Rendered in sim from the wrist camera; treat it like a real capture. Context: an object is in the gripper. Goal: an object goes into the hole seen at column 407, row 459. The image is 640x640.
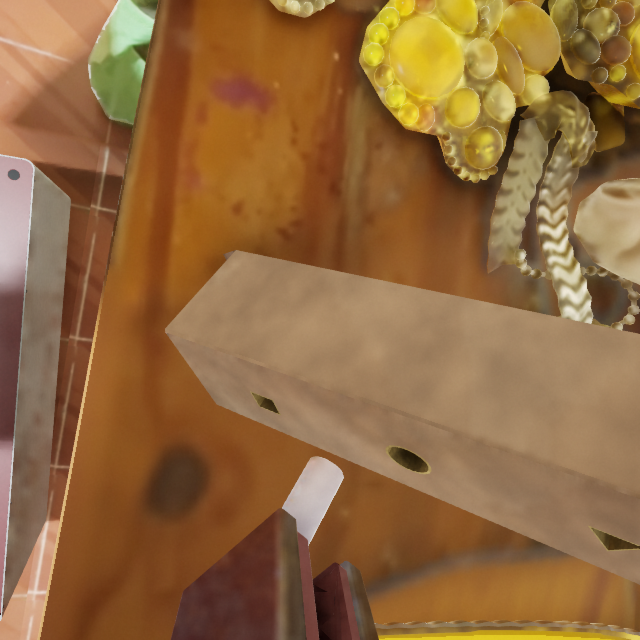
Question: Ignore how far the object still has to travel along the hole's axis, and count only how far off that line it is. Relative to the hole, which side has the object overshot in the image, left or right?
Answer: Left
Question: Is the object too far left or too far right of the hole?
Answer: left
